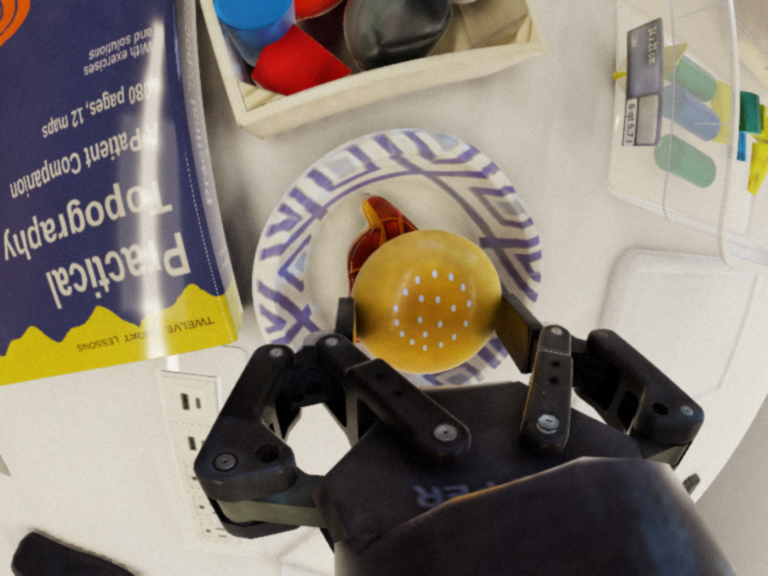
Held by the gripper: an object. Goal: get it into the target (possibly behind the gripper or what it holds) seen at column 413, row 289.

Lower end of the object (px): (427, 304)
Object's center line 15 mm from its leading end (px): (433, 317)
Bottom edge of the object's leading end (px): (424, 370)
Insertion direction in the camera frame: [-0.20, -0.33, 0.92]
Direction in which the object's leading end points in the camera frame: [-0.07, -0.33, 0.94]
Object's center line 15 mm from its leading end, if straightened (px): (438, 317)
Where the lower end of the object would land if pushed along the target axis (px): (422, 298)
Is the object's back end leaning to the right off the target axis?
No
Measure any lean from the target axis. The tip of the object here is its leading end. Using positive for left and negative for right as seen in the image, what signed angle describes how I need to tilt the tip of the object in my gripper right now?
7°
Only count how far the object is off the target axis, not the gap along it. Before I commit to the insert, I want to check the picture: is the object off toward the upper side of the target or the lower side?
It's off toward the lower side in the picture.
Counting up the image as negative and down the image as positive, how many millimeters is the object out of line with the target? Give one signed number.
+5.2 mm
